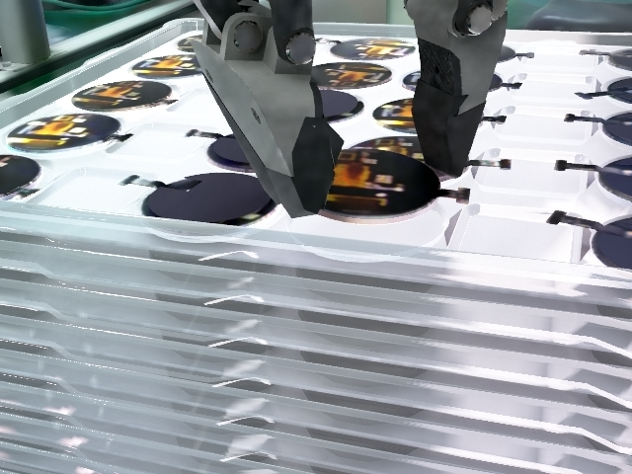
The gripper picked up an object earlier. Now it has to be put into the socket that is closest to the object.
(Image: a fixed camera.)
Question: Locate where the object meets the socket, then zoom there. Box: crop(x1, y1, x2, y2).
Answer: crop(180, 30, 470, 320)
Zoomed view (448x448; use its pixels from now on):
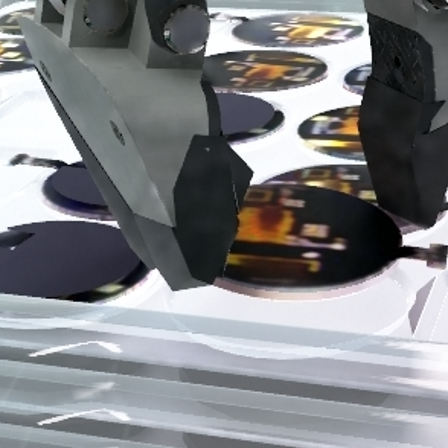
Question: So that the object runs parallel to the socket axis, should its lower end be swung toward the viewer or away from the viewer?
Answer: Toward
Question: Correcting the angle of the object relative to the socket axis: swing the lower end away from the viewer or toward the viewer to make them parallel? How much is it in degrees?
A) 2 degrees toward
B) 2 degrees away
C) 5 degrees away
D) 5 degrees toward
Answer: D
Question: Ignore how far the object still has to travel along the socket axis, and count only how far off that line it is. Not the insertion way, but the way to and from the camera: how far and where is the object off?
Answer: 6.7 mm too far from the camera
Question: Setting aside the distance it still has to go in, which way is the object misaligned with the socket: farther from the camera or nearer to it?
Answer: Farther
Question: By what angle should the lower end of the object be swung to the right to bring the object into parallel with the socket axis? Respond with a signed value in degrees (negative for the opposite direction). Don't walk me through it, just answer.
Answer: 3
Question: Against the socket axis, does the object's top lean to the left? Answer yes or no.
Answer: No
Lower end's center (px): (287, 245)
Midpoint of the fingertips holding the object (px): (289, 249)
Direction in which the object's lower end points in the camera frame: [-0.01, 0.85, 0.52]
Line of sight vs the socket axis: 65 degrees
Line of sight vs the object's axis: 62 degrees
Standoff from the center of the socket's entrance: 6.7 mm
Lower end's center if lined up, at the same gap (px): (287, 258)
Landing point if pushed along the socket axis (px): (287, 275)
